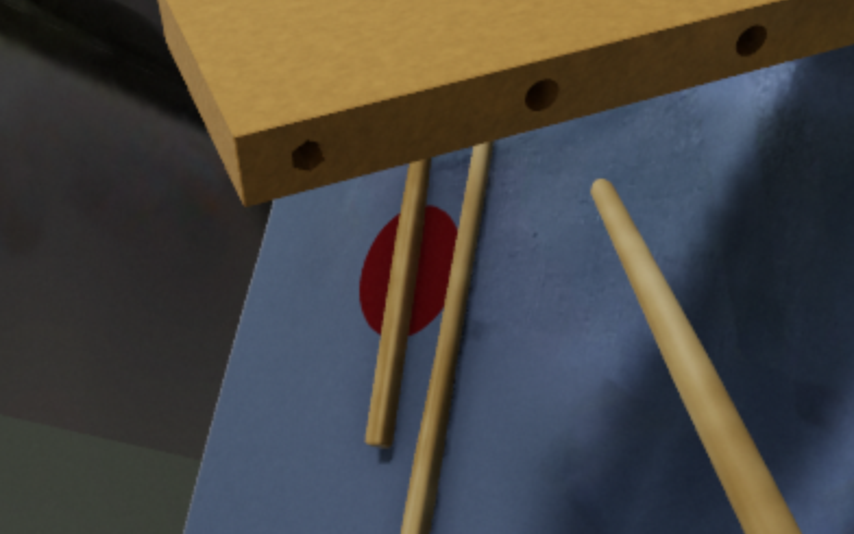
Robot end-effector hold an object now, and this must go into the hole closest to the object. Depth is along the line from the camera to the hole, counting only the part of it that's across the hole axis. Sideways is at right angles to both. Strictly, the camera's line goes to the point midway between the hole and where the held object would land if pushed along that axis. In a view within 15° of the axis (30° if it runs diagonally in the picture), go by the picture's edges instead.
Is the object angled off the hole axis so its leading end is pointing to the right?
yes

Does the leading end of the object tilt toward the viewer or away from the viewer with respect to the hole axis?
away

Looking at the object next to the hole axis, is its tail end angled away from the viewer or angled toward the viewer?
toward

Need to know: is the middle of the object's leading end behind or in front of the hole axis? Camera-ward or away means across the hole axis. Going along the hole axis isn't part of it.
in front

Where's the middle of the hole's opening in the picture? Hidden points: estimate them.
[542, 95]

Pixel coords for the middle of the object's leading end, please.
[600, 185]

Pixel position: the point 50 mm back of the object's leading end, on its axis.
[692, 371]

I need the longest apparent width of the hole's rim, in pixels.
38 px

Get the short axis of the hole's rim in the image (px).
27 px

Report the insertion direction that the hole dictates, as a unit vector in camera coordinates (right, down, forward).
[-0.40, -0.66, 0.63]

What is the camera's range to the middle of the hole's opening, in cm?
24.4 cm

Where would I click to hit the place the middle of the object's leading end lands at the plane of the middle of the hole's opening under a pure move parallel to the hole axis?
[522, 85]
